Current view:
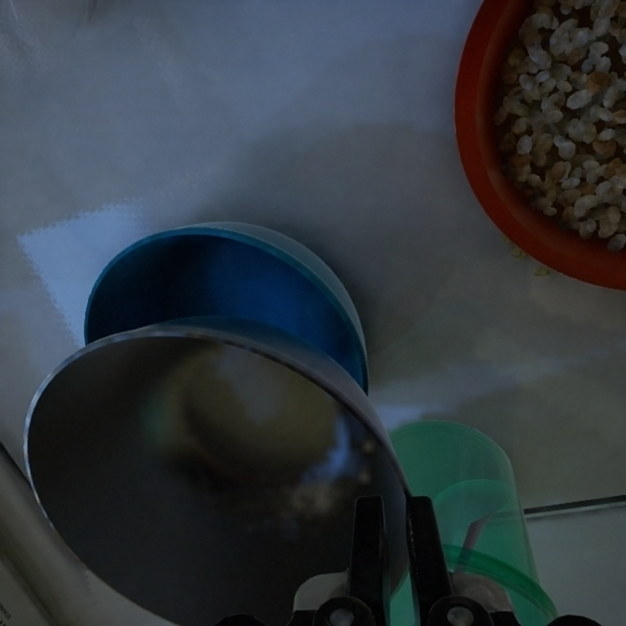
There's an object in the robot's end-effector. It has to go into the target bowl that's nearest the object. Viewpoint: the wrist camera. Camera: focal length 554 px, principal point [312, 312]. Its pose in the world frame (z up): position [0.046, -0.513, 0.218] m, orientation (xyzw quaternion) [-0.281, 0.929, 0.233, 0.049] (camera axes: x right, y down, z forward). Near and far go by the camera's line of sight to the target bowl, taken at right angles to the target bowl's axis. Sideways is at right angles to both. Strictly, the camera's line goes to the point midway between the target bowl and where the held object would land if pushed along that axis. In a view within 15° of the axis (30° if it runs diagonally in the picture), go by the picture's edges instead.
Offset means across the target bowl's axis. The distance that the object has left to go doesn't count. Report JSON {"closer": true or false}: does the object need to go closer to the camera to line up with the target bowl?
{"closer": true}
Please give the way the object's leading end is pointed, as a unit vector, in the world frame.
[0.01, 0.02, -1.00]
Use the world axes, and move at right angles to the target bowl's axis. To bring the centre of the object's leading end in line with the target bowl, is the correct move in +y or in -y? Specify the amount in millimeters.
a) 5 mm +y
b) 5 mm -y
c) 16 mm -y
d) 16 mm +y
b
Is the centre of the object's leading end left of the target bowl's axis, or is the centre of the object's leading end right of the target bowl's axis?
right
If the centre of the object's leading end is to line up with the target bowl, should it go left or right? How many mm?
20 mm left
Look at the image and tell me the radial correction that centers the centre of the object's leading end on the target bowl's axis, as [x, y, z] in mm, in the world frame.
[20.3, -5.0, 0.0]
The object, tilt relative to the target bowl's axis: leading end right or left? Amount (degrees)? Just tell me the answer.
1 deg left
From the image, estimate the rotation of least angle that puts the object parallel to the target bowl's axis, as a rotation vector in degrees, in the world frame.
[-1, 1, 0]
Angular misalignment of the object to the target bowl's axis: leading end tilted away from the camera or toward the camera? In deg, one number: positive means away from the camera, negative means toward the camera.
1
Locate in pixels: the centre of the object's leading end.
[256, 414]
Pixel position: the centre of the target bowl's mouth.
[219, 371]
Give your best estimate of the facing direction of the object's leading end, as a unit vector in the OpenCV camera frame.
[0.20, -0.40, 0.90]
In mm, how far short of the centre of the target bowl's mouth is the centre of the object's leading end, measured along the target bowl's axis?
3 mm
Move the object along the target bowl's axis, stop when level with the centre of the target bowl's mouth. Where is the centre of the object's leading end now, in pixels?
[259, 409]
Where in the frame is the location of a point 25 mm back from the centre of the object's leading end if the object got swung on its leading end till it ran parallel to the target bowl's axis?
[233, 456]
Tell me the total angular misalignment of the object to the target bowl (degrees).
1
